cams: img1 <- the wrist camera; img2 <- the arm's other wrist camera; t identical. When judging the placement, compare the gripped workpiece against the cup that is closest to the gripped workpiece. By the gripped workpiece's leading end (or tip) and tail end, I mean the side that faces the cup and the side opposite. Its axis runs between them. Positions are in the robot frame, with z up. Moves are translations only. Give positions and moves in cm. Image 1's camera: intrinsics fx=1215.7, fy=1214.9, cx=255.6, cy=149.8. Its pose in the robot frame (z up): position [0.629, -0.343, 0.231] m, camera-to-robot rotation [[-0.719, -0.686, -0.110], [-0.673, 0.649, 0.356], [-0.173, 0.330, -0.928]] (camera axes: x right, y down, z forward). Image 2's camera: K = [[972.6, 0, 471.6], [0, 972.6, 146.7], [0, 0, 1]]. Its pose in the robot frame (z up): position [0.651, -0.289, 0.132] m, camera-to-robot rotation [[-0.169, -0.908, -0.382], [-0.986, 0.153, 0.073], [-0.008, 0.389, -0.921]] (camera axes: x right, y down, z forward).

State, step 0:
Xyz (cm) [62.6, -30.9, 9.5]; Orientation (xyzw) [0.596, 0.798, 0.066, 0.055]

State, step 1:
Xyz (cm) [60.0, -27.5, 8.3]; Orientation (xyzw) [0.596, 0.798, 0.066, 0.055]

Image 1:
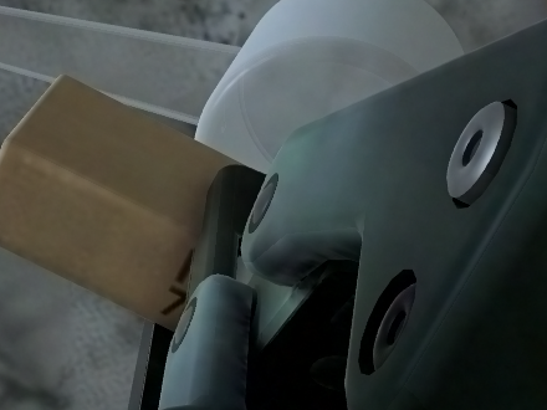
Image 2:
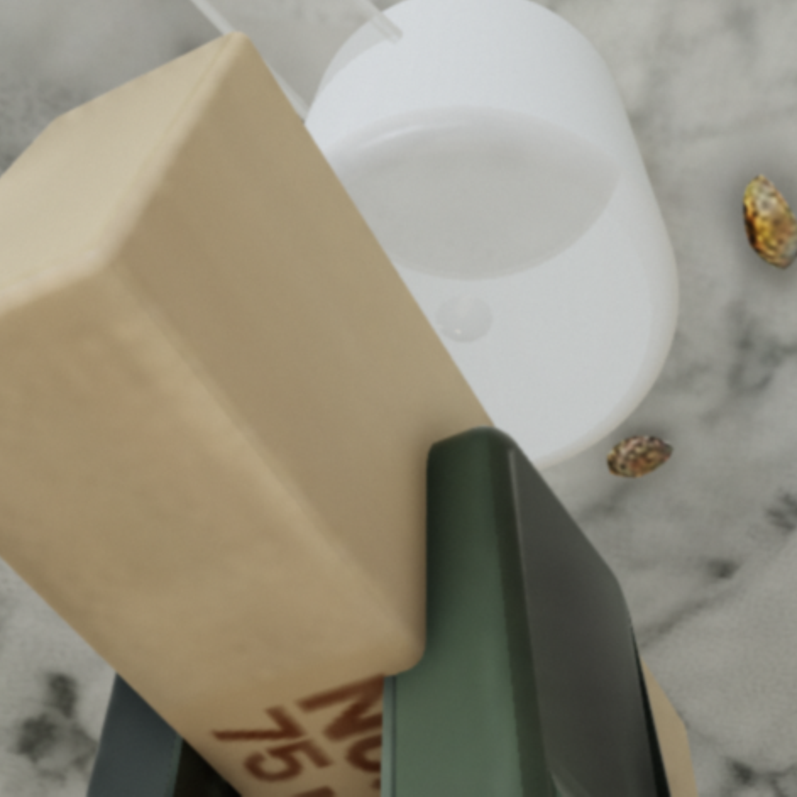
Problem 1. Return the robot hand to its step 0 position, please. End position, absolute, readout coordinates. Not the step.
[62.6, -30.9, 9.5]

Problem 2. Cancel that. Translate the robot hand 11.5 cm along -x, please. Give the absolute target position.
[48.5, -27.5, 8.3]

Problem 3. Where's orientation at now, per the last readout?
[0.596, 0.798, 0.066, 0.055]

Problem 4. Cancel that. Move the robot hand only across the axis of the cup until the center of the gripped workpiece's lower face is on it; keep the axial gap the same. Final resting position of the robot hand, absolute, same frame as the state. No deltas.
[59.7, -27.7, 8.3]
